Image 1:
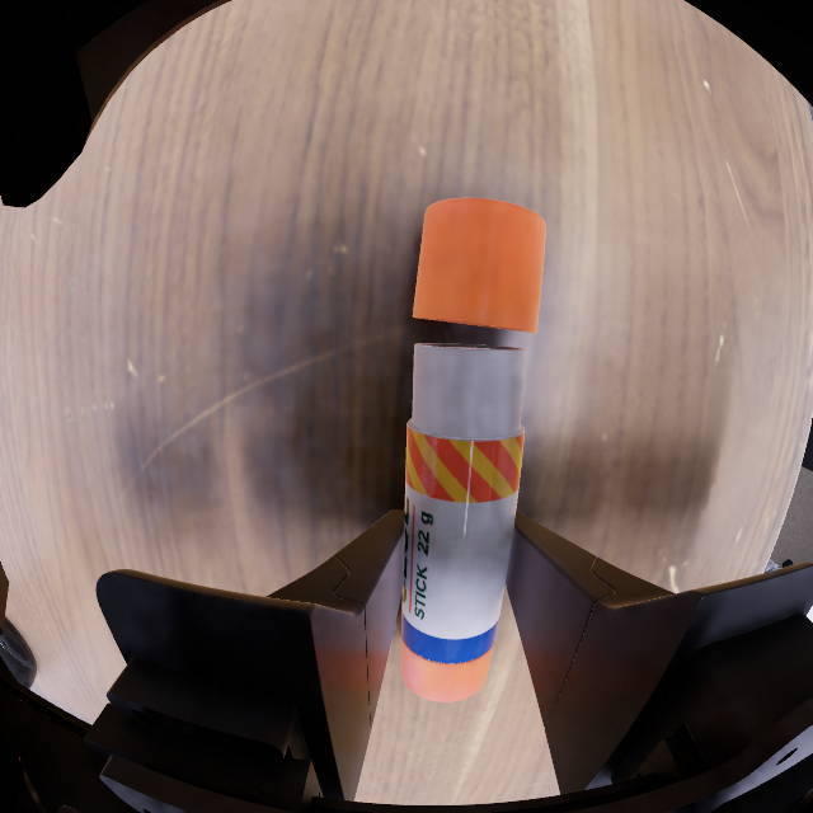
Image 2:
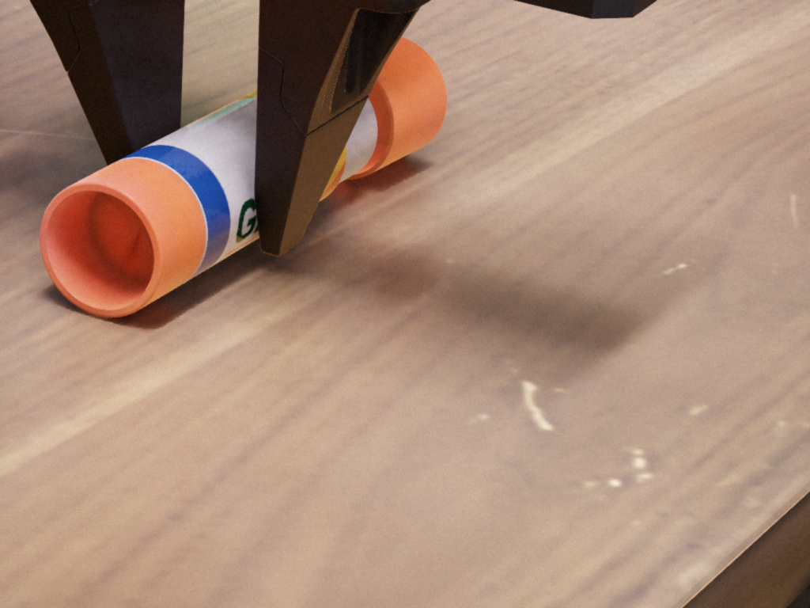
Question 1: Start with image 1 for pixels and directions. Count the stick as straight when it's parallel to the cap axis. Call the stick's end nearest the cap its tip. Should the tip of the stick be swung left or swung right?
It should be swung right.
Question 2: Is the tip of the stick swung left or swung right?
It's swung left.
